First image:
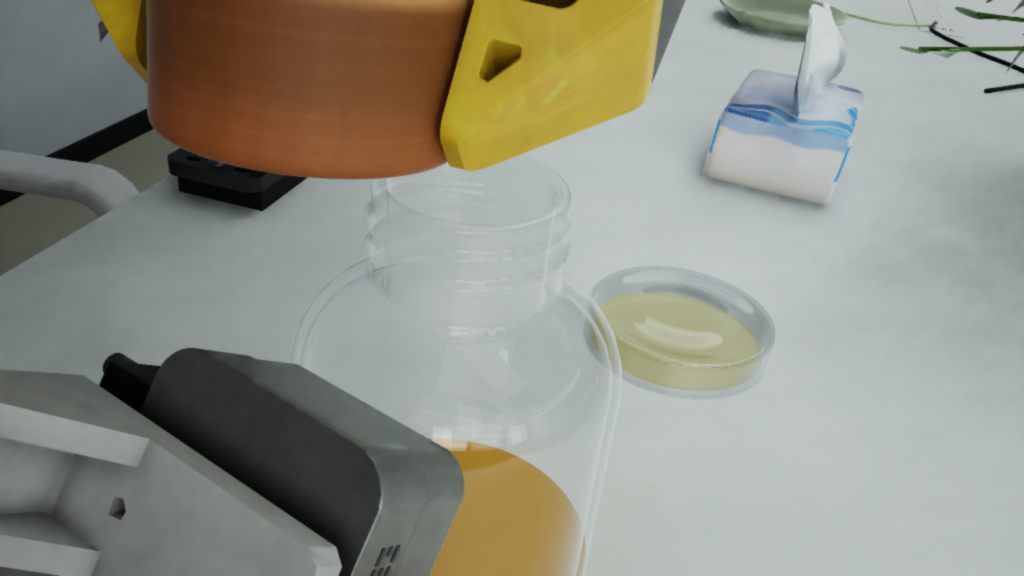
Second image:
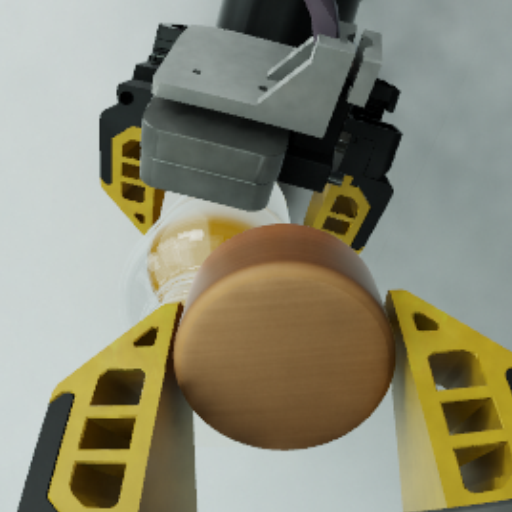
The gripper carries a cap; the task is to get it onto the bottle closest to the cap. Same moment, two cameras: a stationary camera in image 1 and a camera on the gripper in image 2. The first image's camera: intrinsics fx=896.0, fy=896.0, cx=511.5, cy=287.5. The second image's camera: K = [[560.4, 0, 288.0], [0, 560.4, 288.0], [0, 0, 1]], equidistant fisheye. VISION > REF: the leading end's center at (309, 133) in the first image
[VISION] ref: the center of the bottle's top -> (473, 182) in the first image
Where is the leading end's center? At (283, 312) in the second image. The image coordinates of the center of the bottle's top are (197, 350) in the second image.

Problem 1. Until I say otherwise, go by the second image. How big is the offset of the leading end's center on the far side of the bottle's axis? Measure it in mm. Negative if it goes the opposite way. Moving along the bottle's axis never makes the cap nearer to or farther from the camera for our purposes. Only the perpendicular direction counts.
-17.6
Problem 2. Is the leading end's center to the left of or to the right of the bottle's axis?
right
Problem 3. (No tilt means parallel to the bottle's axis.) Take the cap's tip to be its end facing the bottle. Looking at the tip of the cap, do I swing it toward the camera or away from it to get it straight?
Away
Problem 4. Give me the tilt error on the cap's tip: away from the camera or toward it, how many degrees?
Toward the camera, 8°
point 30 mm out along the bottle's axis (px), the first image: (487, 10)
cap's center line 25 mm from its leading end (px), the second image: (285, 366)
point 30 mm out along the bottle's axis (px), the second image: (183, 402)
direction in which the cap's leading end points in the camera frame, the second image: [-0.02, -0.44, 0.90]
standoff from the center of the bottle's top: 8.8 mm
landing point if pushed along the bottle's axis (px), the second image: (282, 301)
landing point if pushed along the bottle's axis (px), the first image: (310, 181)
